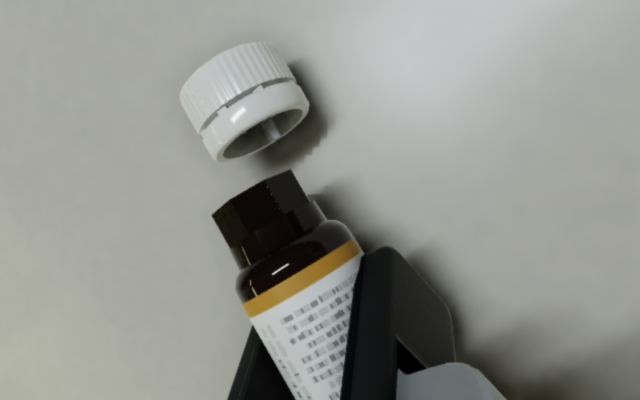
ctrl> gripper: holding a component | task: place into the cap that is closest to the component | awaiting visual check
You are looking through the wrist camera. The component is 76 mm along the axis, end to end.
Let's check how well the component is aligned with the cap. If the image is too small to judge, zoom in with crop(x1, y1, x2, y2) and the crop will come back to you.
crop(70, 60, 410, 400)
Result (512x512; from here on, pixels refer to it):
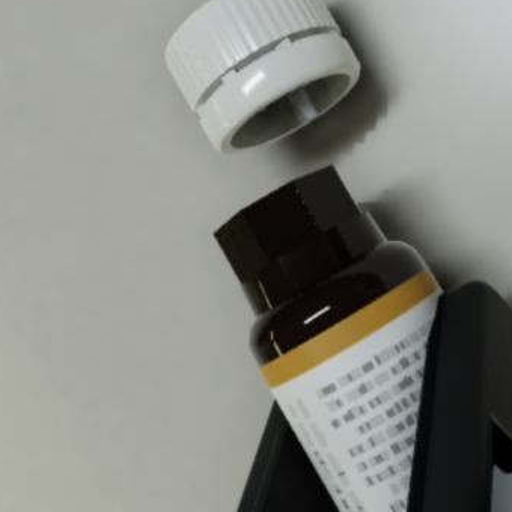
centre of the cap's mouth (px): (291, 112)
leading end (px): (276, 200)
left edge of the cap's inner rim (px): (231, 146)
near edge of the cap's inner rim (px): (284, 94)
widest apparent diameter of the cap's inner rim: 138 px
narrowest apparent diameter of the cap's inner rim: 35 px
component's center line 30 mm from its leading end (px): (399, 410)
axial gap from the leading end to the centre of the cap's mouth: 11 mm
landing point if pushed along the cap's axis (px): (235, 129)

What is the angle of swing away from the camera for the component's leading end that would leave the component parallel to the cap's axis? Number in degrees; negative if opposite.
1

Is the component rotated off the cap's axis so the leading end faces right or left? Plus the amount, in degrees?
0°

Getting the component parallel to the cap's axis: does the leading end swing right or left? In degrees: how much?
0°

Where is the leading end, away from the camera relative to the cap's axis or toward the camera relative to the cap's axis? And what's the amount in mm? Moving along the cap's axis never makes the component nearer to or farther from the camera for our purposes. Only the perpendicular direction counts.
toward, 6 mm

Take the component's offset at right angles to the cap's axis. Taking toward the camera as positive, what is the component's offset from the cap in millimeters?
6 mm
